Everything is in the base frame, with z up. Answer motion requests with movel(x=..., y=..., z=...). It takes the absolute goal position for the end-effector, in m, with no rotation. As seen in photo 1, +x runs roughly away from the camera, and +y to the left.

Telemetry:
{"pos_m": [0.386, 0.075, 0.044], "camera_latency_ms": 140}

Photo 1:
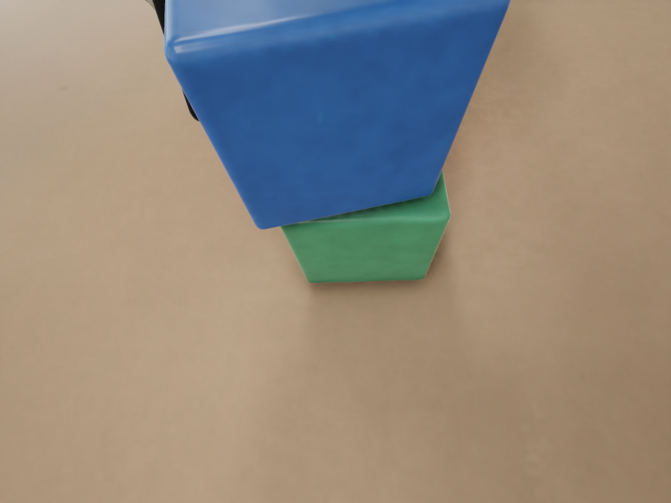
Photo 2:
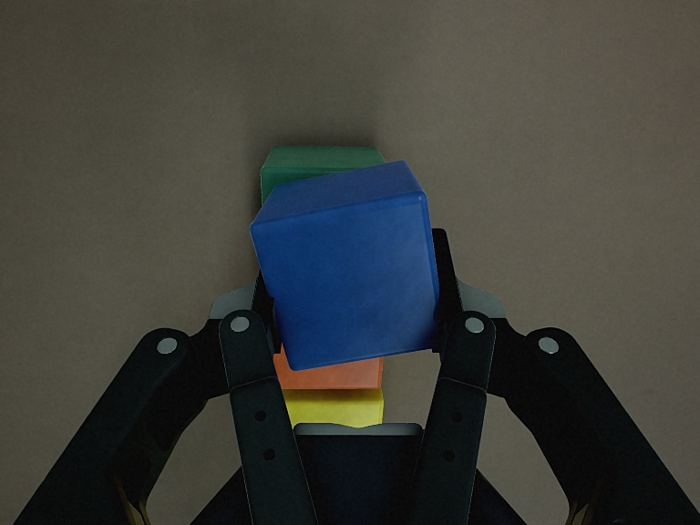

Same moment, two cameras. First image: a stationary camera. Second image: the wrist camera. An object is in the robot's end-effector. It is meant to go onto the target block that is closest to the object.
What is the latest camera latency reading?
140 ms
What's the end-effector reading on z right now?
0.044 m
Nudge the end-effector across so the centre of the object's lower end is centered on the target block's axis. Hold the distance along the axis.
movel(x=0.386, y=0.065, z=0.044)
